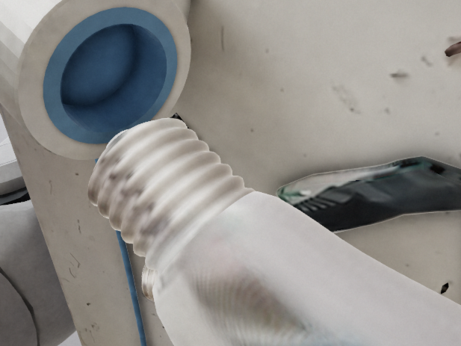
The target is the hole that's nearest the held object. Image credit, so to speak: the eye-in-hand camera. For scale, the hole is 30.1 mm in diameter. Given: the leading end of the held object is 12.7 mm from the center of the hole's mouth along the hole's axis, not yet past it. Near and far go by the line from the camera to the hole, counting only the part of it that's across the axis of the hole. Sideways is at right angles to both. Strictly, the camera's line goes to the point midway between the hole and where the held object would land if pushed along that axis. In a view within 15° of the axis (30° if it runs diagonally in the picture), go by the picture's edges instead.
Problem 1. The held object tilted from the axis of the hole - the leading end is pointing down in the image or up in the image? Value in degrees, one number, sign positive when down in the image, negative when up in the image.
-4
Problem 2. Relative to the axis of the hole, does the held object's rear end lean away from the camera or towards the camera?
Away
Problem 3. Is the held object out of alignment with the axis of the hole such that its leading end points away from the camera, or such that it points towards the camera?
Towards
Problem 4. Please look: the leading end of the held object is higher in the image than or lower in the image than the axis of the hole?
Lower
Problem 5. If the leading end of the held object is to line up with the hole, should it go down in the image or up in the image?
Up
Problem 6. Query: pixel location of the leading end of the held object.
(120, 141)
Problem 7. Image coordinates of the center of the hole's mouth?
(119, 82)
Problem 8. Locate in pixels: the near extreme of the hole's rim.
(81, 43)
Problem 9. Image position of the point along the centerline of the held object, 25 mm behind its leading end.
(191, 217)
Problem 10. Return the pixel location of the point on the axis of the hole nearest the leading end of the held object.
(150, 109)
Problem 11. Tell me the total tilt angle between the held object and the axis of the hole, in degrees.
10
